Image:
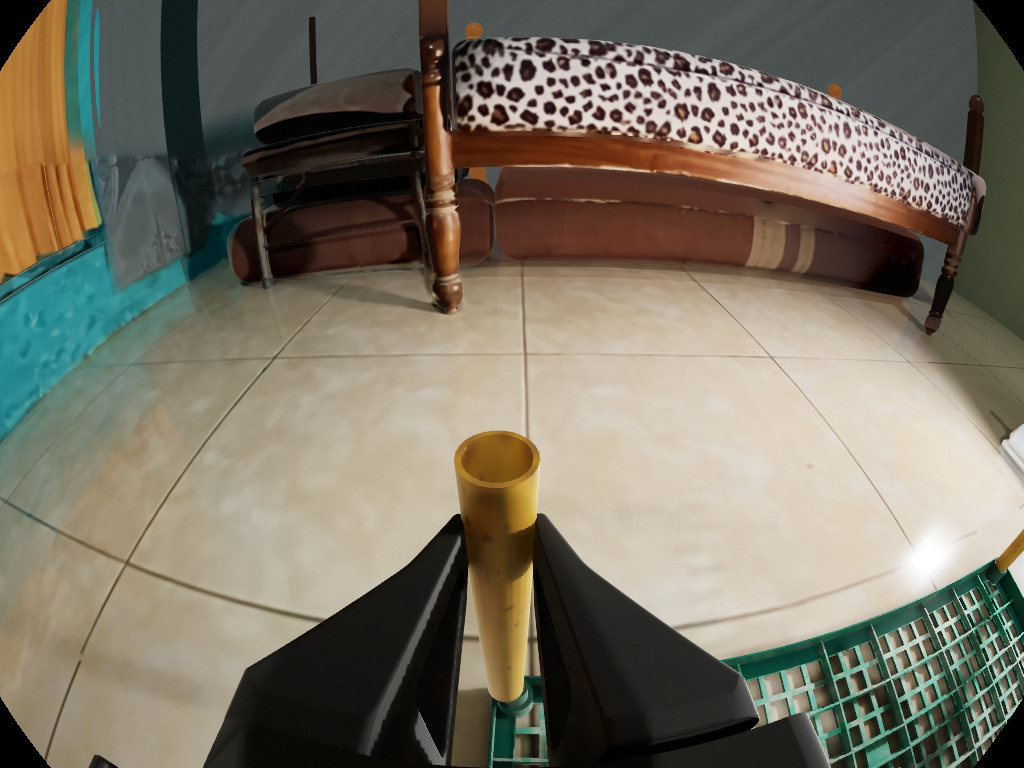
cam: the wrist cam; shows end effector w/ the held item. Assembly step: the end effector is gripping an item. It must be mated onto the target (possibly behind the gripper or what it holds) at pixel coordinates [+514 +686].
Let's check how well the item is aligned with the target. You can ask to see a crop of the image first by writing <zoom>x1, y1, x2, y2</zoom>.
<zoom>460, 630, 560, 730</zoom>
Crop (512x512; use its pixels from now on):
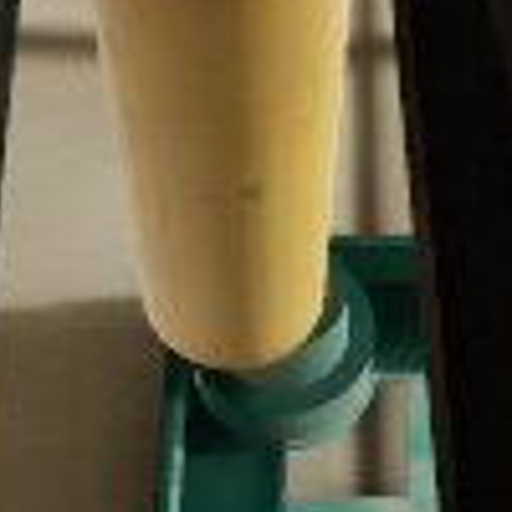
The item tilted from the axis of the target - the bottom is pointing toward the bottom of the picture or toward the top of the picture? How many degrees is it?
Down, 2°
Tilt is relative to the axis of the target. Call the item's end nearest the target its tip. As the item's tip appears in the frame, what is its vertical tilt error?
Tip tilted down
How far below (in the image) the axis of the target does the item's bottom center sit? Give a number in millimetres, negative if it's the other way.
2.8
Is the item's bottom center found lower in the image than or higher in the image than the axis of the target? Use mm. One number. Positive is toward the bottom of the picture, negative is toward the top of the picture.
2.8
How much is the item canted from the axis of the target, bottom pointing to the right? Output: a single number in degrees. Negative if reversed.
-1
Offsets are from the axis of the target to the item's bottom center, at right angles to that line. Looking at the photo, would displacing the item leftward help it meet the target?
No
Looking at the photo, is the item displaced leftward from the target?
Yes
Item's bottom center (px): [232, 289]
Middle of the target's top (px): [279, 289]
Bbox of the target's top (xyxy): [210, 228, 347, 350]
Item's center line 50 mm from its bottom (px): [226, 144]
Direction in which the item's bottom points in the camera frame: [0.00, 0.85, 0.53]
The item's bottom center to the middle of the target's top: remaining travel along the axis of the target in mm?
Can't tell exactly from nearly end-on: probably 0 to 26 mm. A side view would help.
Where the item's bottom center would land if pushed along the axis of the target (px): [235, 310]
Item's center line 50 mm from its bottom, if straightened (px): [218, 159]
